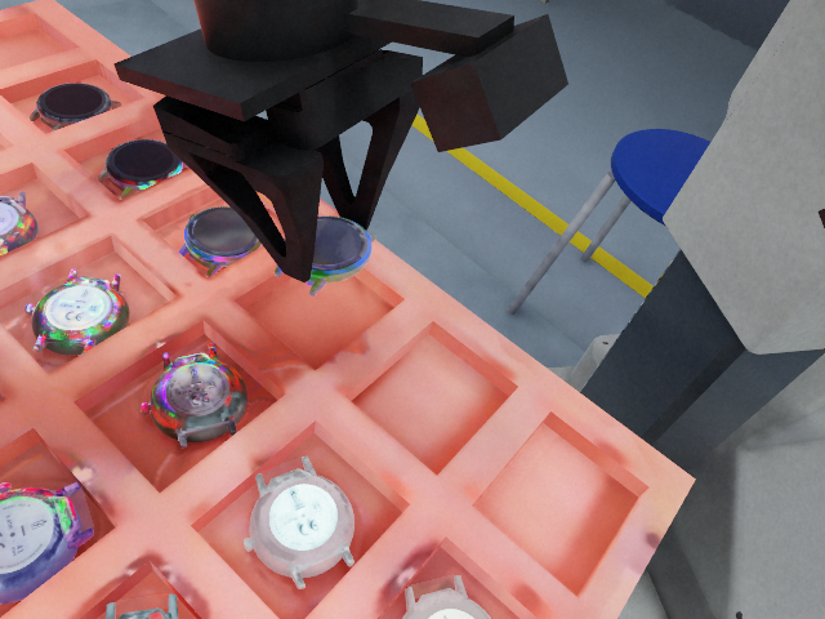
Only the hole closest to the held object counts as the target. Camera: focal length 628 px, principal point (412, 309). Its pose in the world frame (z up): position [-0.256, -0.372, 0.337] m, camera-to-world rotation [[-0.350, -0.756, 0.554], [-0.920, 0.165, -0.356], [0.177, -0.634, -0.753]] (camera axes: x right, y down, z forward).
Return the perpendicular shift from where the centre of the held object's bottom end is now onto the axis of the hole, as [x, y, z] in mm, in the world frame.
[0.8, 0.0, 0.0]
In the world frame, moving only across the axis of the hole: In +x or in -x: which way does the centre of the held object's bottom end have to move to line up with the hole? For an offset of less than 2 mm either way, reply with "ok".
ok
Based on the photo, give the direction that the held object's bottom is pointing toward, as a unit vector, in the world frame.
[-0.09, -0.08, -0.99]
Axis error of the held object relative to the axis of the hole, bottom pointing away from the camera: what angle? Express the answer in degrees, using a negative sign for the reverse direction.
-3
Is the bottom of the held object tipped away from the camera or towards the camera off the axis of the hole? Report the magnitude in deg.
3 degrees towards
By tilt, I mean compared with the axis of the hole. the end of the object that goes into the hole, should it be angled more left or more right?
left
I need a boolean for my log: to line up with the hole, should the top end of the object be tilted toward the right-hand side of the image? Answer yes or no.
yes
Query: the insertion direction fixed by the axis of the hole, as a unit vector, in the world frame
[0.00, 0.00, -1.00]
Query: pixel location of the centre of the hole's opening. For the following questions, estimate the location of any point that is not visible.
(322, 300)
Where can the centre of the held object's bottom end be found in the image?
(327, 258)
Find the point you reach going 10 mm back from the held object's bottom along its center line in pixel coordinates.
(326, 243)
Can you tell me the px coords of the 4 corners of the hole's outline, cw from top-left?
(233, 300), (328, 240), (405, 299), (315, 371)
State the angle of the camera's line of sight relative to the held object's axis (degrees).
48
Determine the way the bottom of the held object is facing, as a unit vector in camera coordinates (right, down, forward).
[-0.07, 0.69, 0.72]
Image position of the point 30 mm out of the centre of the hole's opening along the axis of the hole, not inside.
(326, 260)
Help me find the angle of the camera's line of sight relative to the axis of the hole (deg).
40
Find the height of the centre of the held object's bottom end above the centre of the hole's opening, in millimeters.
31.8
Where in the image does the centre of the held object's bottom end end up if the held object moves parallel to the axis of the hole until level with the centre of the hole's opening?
(322, 301)
